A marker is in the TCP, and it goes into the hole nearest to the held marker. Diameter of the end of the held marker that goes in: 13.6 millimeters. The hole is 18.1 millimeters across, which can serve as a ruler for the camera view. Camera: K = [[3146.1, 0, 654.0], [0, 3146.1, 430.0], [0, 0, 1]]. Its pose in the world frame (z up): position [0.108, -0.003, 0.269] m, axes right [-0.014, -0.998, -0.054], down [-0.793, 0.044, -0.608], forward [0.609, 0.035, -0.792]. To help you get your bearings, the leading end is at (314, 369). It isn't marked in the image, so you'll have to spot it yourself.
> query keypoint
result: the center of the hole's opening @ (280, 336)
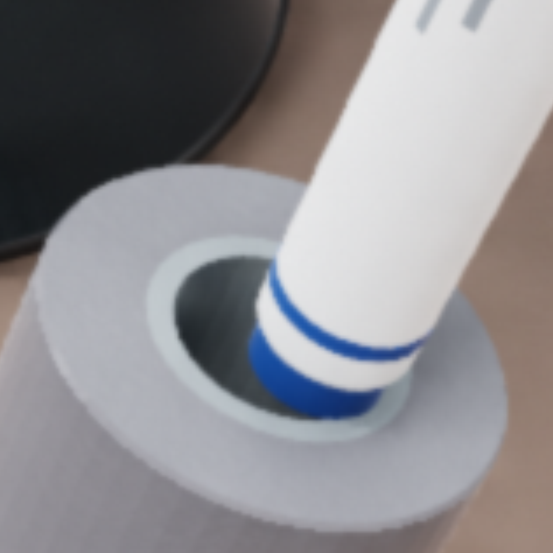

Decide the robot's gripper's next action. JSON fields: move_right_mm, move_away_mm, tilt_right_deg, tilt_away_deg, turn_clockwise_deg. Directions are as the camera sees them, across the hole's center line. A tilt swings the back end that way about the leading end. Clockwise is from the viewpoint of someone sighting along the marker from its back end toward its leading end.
{"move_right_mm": -3.6, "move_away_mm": 2.0, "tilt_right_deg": 0, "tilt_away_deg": 1, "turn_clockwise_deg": 0}
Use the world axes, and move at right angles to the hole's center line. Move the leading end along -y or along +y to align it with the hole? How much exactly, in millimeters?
+y, 3 mm
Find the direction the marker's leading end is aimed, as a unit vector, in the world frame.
[-0.13, 0.46, -0.88]
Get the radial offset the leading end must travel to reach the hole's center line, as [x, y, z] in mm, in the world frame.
[3.0, 2.7, 1.0]
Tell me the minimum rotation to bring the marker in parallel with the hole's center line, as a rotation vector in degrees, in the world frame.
[0, 0, 0]
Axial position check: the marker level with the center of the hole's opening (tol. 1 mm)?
yes
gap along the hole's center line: 0 mm
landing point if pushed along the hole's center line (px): (313, 371)
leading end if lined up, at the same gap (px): (281, 335)
